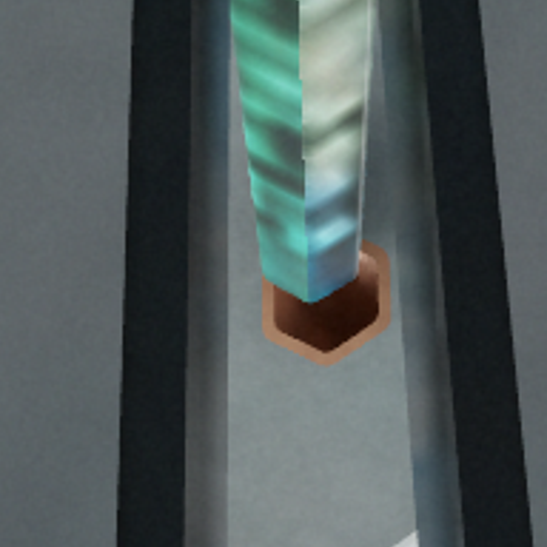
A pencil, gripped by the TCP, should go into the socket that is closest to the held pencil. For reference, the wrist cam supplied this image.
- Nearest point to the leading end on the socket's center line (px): [313, 278]

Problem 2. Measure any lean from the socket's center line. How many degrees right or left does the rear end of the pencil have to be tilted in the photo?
15° left.

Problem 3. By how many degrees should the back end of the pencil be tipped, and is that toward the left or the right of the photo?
15°, toward the left.
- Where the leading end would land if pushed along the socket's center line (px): [322, 267]
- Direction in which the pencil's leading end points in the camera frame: [0.03, 0.37, 0.93]
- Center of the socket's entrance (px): [325, 293]
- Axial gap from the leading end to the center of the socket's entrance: 3.4 mm
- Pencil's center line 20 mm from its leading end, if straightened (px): [226, 143]

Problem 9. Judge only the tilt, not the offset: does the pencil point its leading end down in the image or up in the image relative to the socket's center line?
Up

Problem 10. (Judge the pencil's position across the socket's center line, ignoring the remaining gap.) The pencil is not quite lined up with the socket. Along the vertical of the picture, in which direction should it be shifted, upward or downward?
Downward

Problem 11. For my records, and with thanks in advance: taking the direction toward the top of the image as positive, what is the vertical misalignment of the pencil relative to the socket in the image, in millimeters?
+2.0 mm
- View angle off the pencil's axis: 13°
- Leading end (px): [310, 251]
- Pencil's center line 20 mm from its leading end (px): [307, 177]
